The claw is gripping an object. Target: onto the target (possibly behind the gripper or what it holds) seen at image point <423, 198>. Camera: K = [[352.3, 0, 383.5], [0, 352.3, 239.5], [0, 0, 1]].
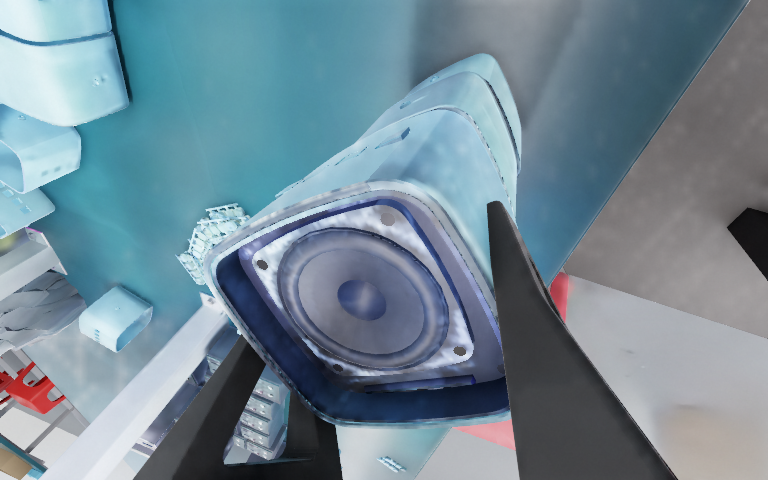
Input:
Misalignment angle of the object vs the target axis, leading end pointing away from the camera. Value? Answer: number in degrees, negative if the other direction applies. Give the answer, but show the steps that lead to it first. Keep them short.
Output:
Leading end at (412, 220)
50 mm back along its center line: (373, 301)
If it were straight, that would be at (372, 313)
The difference has a component of 11.0 px towards the camera
At about 2.17 px/mm, that's 11.0 / 2.17 = 5.1 mm
Its tail end leans asin(5.1 / 50) = 6° that way, so its leading end points away from the camera
Answer: +6

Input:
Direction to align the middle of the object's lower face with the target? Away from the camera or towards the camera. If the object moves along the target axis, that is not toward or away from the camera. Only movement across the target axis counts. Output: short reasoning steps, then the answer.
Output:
Leading end at (412, 220), target at (423, 198)
Gap along the axis ≈ 31.6 mm
Pushed straight on, it lands at (428, 184)
Its miss has a component of 15.0 px towards the camera
Scale that way ≈ 1.82 px/mm
Offset = 15.0 / 1.82 = 8.2 mm
Answer: Away
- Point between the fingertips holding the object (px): (382, 248)
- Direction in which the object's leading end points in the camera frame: [0.29, -0.50, 0.81]
